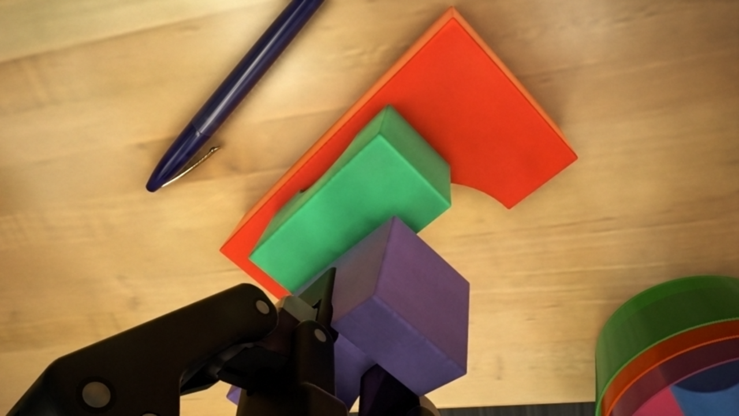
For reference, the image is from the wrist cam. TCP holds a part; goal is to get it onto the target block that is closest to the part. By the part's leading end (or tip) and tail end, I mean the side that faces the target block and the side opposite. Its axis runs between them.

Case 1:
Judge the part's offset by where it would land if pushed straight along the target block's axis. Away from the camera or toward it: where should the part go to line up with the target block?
Toward it

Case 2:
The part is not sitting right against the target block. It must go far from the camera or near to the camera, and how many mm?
Near to the camera, by 20.2 mm.

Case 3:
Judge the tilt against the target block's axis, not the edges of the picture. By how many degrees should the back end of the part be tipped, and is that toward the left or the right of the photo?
3°, toward the right.

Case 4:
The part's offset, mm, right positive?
12.3 mm

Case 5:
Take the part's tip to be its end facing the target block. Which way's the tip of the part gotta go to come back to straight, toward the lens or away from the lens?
Away

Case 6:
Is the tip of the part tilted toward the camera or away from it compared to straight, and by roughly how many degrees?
Toward the camera, 5°

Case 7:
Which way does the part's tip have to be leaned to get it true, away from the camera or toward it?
Away
